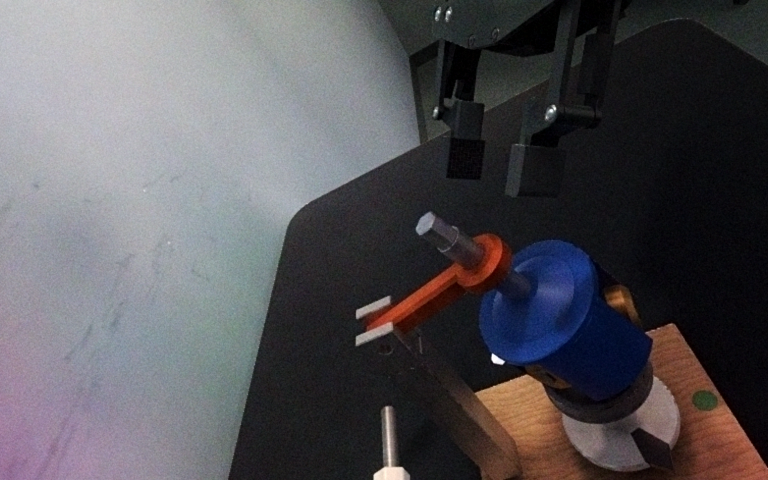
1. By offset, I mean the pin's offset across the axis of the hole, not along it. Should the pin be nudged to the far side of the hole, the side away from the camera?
No
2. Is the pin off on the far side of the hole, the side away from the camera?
Yes
